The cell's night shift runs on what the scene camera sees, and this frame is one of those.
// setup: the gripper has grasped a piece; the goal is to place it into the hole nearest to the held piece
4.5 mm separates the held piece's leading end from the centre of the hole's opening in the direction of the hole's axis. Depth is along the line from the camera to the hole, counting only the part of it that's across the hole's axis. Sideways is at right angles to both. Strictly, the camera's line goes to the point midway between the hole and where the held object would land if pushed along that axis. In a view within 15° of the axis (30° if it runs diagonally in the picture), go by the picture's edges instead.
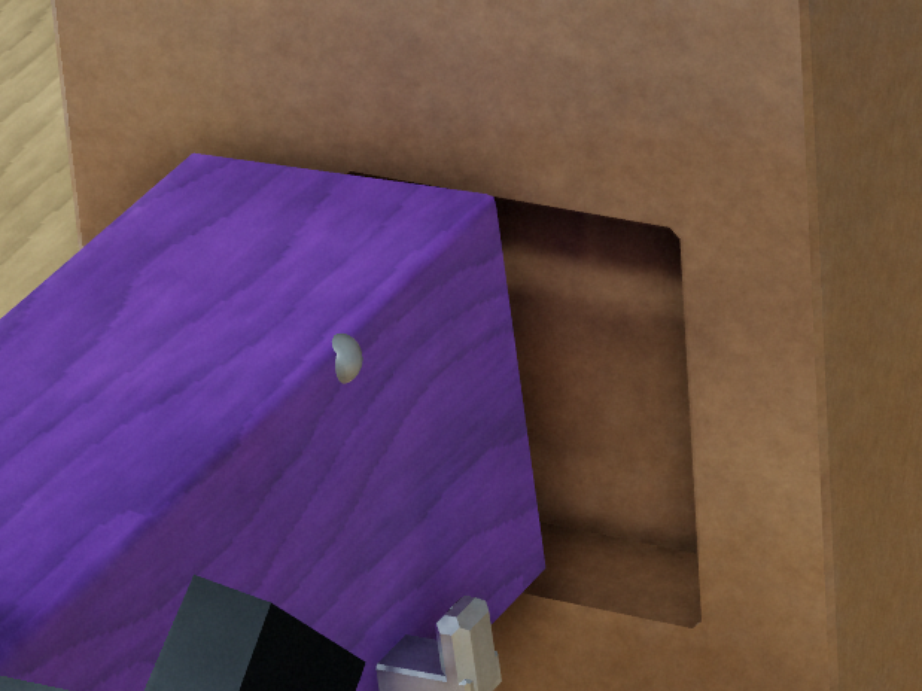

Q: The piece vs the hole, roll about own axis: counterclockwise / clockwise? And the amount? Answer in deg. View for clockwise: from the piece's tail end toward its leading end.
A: 3° counterclockwise
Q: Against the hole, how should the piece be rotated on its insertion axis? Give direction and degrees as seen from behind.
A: Clockwise 3°
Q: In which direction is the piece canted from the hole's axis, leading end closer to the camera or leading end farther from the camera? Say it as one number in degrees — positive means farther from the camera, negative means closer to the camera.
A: -2
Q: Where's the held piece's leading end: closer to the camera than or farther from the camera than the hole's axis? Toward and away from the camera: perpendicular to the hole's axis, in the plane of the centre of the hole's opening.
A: Farther
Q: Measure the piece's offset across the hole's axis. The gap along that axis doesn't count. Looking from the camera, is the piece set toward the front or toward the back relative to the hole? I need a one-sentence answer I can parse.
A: It is set toward the back.
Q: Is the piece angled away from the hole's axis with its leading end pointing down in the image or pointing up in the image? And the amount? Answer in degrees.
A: 1° up
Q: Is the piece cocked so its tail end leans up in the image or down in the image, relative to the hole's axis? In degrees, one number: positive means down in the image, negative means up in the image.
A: 1
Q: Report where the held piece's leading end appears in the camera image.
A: (371, 360)
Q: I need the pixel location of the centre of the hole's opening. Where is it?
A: (522, 401)
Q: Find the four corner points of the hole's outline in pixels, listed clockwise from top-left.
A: (340, 169), (679, 229), (702, 630), (375, 562)
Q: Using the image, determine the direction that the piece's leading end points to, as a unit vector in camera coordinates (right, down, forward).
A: [0.48, -0.49, 0.72]
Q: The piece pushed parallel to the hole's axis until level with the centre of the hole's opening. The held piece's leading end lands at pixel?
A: (398, 335)
